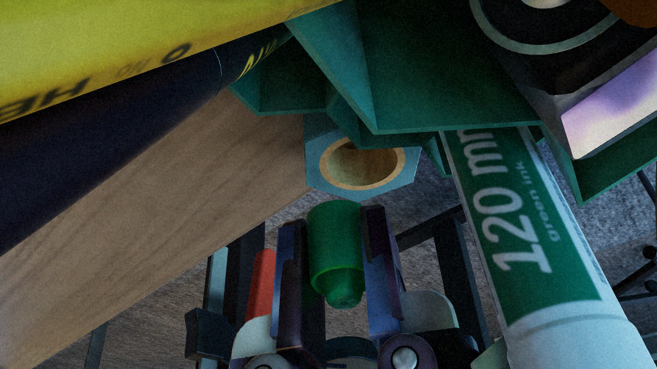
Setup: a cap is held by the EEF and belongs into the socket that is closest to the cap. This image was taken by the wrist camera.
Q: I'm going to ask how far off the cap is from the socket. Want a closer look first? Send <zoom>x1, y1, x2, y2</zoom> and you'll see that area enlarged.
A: <zoom>230, 90, 480, 340</zoom>
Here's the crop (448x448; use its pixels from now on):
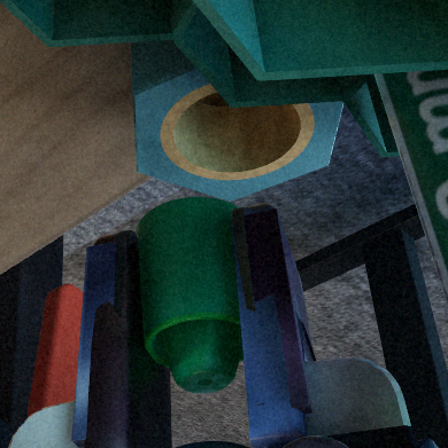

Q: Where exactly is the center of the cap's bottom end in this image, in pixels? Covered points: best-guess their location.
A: x=193, y=231

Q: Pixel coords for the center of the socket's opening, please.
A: x=237, y=132

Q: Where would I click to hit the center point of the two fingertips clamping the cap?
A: x=196, y=251

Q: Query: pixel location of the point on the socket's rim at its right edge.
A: x=300, y=126

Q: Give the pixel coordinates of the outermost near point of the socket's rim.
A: x=234, y=88

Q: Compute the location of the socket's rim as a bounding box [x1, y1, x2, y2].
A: [173, 88, 300, 172]

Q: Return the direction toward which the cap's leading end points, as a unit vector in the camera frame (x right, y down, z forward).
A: [-0.05, -0.77, 0.64]

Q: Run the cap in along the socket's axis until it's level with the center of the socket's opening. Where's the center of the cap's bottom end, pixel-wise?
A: x=188, y=167

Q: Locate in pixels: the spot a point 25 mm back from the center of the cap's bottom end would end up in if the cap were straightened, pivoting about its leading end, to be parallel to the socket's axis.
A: x=204, y=372

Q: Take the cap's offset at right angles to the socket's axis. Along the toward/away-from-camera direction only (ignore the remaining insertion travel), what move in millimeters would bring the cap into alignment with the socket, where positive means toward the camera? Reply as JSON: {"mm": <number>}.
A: {"mm": 7.9}

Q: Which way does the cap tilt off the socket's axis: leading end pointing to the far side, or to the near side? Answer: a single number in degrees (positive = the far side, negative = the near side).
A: 1

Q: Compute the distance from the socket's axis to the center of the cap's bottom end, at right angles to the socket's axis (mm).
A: 11.9 mm
